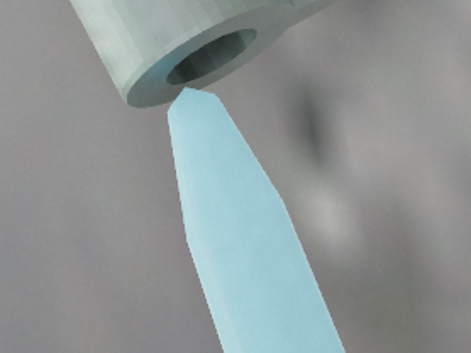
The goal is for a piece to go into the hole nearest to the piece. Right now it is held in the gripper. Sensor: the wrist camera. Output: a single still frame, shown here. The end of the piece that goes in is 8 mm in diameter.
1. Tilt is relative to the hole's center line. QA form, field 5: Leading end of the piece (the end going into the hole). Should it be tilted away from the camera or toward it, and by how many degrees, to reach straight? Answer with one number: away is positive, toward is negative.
-17°
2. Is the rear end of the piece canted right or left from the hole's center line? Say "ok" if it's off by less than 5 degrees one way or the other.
left
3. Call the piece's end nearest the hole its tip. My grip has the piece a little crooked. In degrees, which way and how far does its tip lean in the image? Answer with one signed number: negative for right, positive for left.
-7°
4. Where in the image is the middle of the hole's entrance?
(211, 57)
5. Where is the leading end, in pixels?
(185, 87)
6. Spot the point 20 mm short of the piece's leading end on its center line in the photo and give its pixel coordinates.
(265, 304)
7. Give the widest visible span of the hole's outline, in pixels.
103 px
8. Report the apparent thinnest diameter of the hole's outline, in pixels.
27 px
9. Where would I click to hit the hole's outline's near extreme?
(205, 44)
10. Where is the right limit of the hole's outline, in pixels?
(257, 31)
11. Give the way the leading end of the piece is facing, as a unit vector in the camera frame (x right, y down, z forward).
[-0.25, -0.73, 0.63]
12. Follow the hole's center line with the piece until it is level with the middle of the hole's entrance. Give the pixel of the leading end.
(178, 75)
